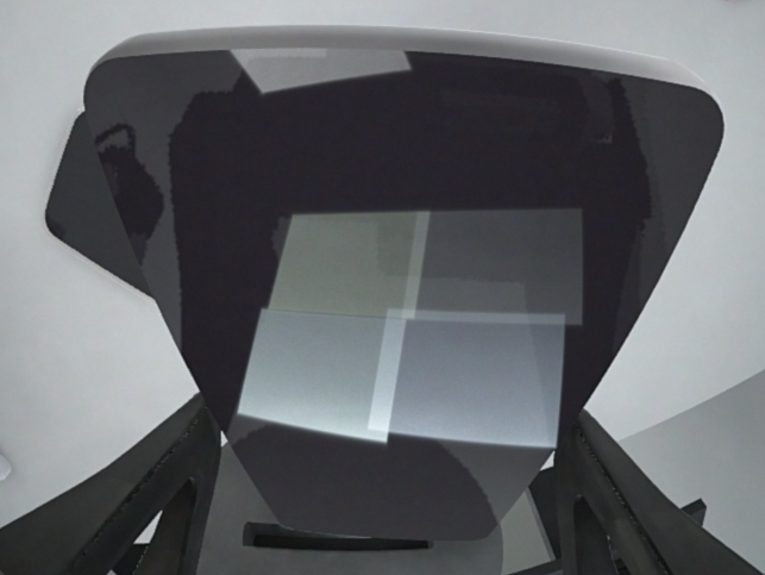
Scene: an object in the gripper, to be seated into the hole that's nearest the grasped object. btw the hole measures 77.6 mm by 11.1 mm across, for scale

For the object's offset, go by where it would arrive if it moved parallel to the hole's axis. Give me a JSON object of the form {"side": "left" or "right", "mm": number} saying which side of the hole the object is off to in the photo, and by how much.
{"side": "right", "mm": 19}

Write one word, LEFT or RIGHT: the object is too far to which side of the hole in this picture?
RIGHT

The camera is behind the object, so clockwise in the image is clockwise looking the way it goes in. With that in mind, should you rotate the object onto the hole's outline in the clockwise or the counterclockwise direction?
Rotate it in the counterclockwise direction.

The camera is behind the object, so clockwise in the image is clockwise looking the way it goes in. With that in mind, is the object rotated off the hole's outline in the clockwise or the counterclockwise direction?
It's rotated off in the clockwise direction.
